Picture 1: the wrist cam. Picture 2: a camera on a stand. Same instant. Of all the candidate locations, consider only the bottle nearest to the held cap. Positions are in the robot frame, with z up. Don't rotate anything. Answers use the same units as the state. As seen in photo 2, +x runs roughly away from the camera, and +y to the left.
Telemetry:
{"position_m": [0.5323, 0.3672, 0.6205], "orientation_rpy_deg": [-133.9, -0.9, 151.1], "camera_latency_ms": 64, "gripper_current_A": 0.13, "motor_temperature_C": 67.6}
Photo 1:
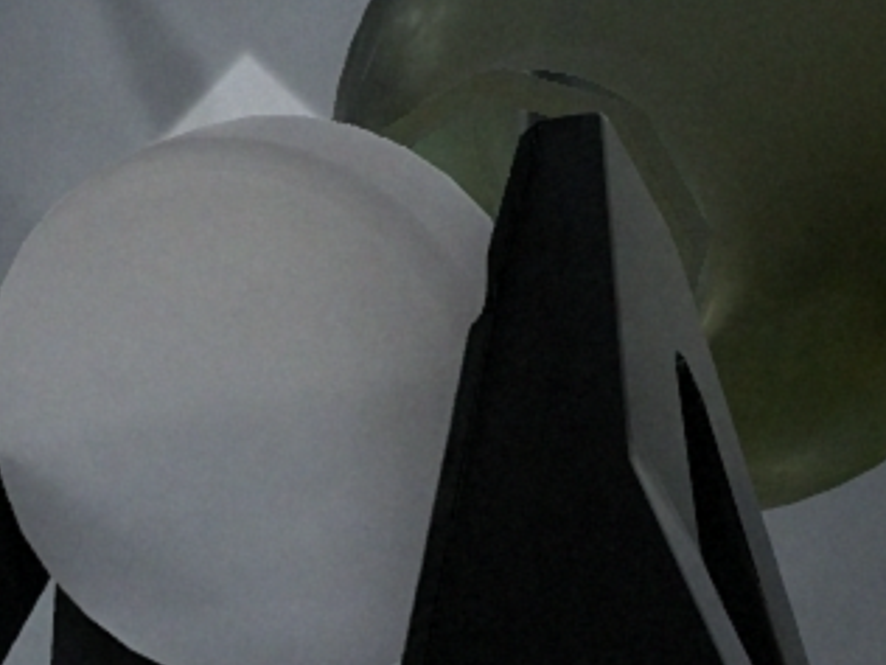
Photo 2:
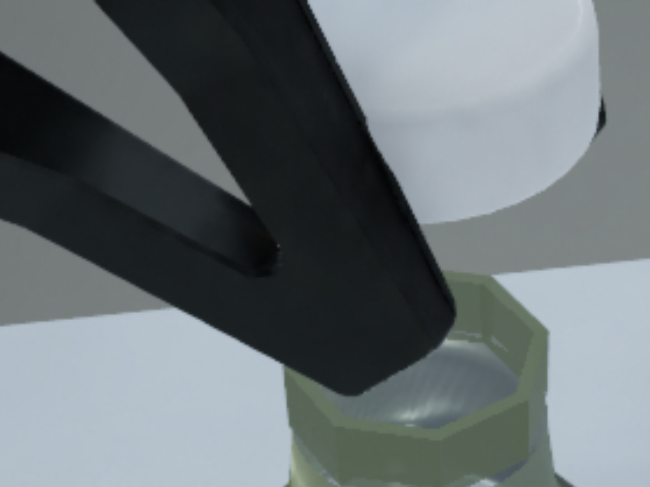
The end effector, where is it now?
[0.5323, 0.3672, 0.6205]
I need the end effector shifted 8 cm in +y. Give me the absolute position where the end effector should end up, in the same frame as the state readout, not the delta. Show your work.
Now at [0.5323, 0.3672, 0.6205]
Move by [0.0000, 0.0800, 0.0000]
x: 0.5323 + 0.0000 = 0.5323
y: 0.3672 + 0.0800 = 0.4472
z: 0.6205 + 0.0000 = 0.6205
Final answer: [0.5323, 0.4472, 0.6205]
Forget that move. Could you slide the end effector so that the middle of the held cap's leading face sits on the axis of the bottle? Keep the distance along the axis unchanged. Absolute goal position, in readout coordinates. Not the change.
[0.5249, 0.3692, 0.6205]
